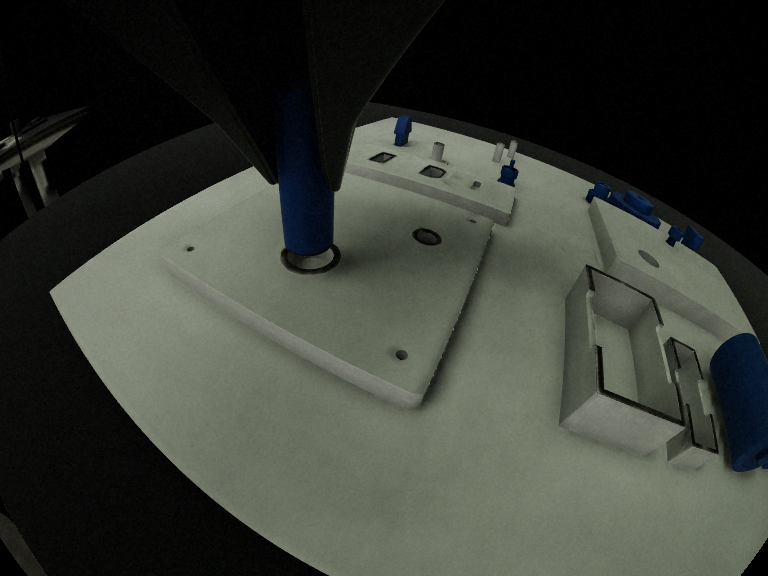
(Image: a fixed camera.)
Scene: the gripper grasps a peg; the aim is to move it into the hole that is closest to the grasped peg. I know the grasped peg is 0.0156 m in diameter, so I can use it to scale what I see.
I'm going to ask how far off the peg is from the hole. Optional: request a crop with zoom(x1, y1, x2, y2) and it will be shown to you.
zoom(150, 80, 480, 410)
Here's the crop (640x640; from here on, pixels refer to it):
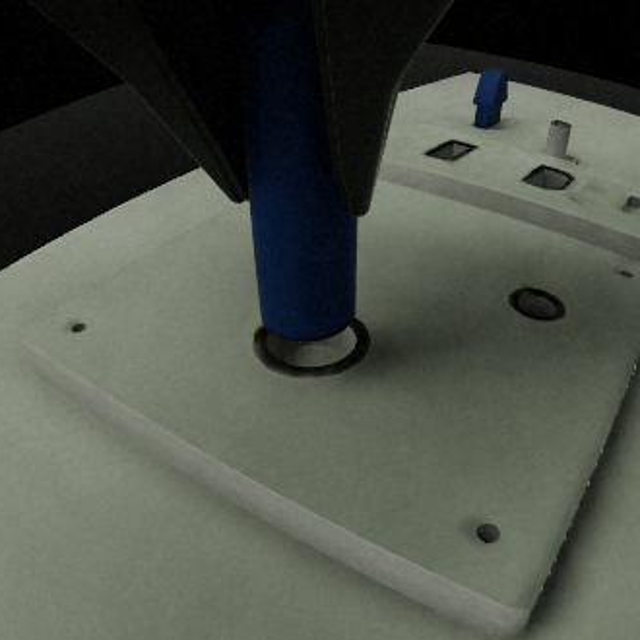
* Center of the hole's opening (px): (311, 338)
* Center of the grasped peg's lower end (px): (308, 312)
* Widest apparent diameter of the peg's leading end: 95 px
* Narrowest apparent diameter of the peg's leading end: 60 px
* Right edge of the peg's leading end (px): (355, 310)
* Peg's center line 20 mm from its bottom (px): (304, 205)
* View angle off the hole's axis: 53.7°
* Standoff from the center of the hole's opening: 12.2 mm
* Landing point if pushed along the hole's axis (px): (310, 370)
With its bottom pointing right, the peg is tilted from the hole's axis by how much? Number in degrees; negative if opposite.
1.2
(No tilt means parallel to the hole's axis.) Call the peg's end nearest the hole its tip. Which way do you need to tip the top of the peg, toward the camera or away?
away
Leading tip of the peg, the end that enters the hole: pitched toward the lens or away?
Away
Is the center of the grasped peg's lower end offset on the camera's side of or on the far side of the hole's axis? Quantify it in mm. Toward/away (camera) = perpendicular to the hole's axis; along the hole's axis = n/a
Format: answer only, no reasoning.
Camera's side, 9.4 mm
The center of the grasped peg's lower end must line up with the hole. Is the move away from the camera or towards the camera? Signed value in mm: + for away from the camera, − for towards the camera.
9.4
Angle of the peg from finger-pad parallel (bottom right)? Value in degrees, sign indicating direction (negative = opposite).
0.0
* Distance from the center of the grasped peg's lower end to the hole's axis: 9.4 mm
